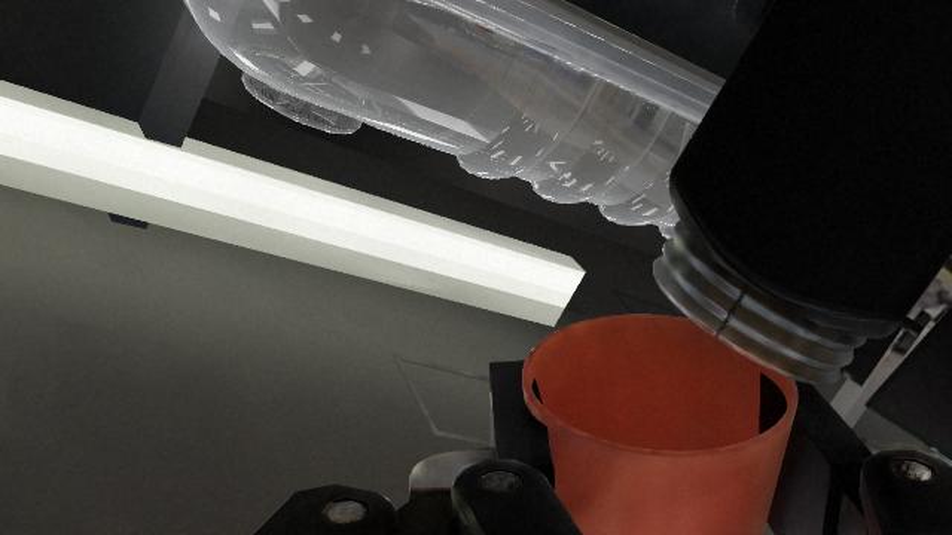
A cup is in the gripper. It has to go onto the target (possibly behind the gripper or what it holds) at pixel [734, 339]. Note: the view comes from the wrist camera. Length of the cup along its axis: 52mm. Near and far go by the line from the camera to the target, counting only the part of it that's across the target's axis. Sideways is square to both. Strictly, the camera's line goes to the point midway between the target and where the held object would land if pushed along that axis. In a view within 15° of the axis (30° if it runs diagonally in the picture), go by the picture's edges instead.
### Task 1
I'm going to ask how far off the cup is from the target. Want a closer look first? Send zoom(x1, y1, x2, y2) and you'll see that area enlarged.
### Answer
zoom(360, 65, 830, 535)
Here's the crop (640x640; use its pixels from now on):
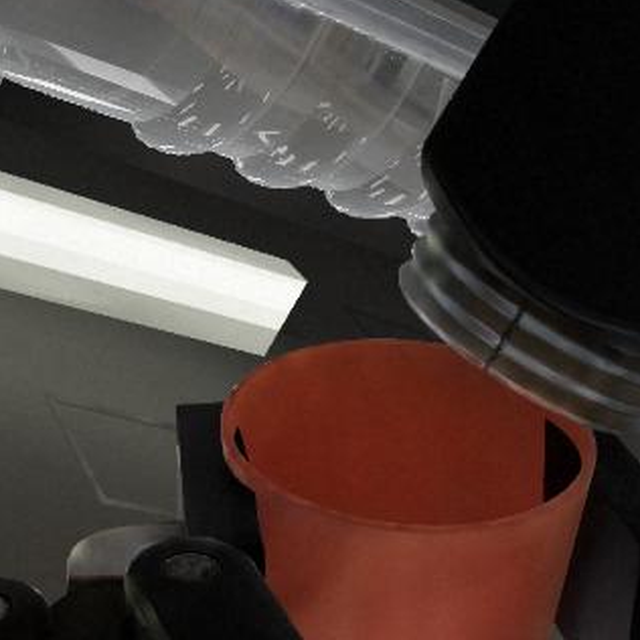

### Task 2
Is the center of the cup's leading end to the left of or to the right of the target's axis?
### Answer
Left

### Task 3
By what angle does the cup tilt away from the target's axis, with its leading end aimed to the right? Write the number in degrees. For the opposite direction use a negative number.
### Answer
-24

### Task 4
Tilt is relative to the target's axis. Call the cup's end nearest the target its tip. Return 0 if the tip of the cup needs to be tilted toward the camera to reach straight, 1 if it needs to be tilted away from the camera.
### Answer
1

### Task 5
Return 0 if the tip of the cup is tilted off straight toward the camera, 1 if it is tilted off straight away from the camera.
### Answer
0

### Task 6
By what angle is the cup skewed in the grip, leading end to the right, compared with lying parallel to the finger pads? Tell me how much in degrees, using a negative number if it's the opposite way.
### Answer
-1
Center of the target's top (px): [510, 373]
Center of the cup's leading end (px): [405, 419]
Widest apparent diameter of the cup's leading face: 378 px
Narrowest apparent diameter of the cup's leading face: 187 px
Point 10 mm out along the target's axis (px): [461, 448]
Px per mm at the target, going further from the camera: 2.2
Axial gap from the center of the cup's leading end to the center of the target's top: 9.9 mm
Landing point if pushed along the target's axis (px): [452, 344]
